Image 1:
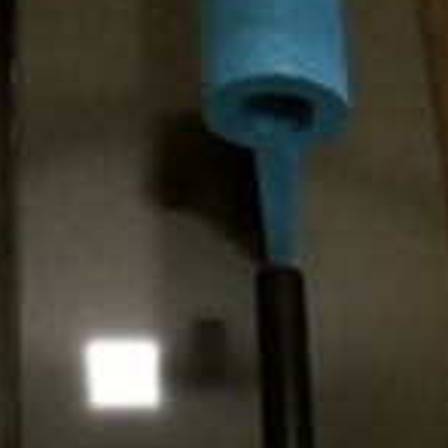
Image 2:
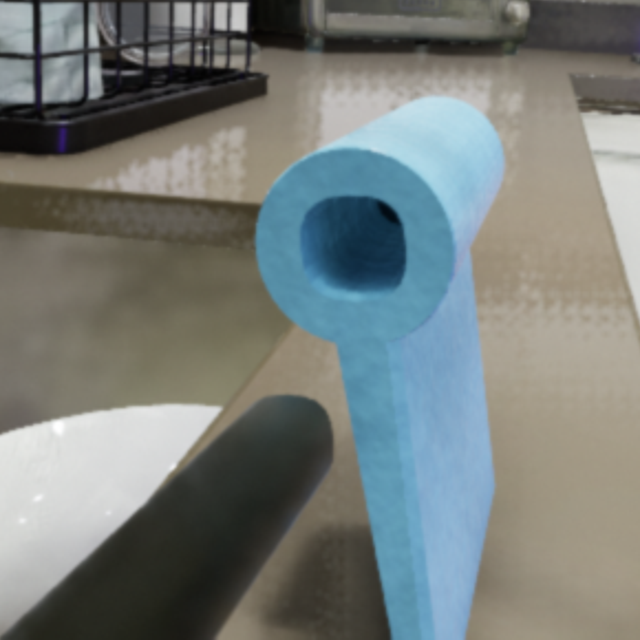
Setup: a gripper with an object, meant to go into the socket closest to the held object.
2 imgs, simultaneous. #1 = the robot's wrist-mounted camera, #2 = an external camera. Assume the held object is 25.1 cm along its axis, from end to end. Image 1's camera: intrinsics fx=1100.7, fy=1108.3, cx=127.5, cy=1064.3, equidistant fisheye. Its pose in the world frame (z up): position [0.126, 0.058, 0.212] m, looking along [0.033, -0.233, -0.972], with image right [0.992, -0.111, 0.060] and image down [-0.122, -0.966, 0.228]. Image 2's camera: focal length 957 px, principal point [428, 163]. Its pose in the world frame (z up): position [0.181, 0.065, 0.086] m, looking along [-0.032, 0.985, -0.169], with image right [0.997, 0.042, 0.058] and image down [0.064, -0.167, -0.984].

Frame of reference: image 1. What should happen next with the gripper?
Swing the object's tail end 6° farther from the camera, pivoting on its leading end. Shift the object 10 mm closer to the camera. Then slide it straight in.
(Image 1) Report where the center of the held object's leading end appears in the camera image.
[278, 274]
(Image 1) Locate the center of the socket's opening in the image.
[275, 114]
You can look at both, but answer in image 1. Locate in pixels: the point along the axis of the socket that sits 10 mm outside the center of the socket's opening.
[277, 162]
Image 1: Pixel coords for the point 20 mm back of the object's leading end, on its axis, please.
[285, 378]
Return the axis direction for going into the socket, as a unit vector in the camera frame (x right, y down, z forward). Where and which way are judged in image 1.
[0.01, -0.97, -0.23]
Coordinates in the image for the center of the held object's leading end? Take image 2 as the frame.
[292, 435]
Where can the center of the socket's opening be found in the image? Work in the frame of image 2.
[352, 248]
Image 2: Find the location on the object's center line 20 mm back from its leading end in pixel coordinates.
[204, 538]
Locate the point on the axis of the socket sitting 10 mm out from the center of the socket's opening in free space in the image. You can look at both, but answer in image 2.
[328, 273]
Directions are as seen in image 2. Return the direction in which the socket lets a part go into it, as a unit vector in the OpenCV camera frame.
[0.16, -0.16, 0.97]
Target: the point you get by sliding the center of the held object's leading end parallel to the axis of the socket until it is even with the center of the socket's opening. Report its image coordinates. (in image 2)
[363, 333]
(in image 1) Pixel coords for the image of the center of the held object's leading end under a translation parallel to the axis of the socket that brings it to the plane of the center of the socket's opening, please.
[275, 145]
